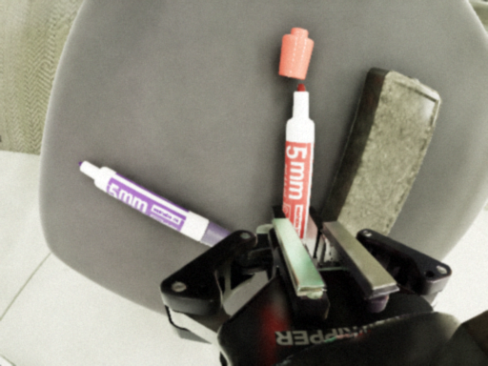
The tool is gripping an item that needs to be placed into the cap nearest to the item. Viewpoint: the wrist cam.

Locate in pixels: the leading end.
(301, 83)
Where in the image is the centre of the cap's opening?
(291, 77)
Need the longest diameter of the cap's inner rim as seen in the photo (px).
23
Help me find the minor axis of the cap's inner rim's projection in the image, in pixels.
0
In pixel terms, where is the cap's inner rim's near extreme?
(291, 76)
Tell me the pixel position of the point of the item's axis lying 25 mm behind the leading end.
(300, 124)
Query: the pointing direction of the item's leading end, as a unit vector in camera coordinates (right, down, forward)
[-0.01, -0.95, -0.31]
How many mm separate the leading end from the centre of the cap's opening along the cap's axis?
2.7 mm
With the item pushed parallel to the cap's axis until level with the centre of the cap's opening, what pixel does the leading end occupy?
(302, 79)
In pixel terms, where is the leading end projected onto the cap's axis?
(290, 81)
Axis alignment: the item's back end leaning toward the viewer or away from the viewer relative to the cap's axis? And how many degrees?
7° toward
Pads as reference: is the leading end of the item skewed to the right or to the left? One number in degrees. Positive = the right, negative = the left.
-1
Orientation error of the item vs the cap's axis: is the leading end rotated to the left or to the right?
left
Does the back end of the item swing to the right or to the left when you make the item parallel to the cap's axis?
left
